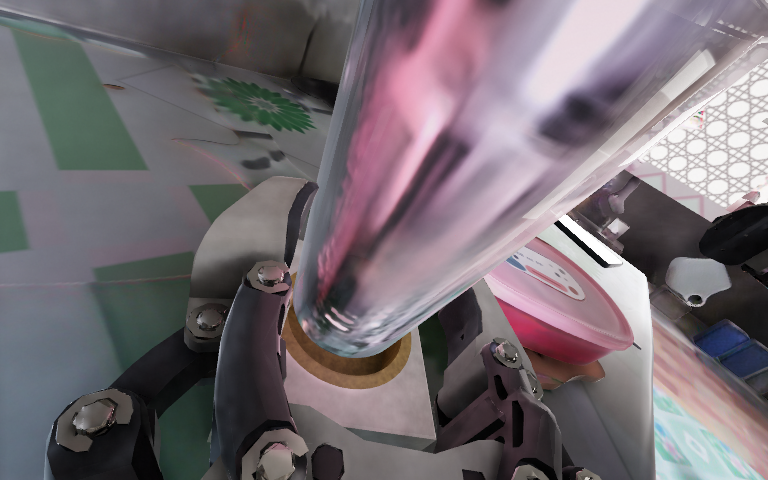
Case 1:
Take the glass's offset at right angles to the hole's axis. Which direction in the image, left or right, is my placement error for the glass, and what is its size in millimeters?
Left, 3 mm

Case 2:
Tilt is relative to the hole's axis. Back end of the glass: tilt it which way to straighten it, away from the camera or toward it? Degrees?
Away from the camera, 10°

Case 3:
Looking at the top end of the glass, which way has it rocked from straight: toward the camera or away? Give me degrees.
Toward the camera, 10°
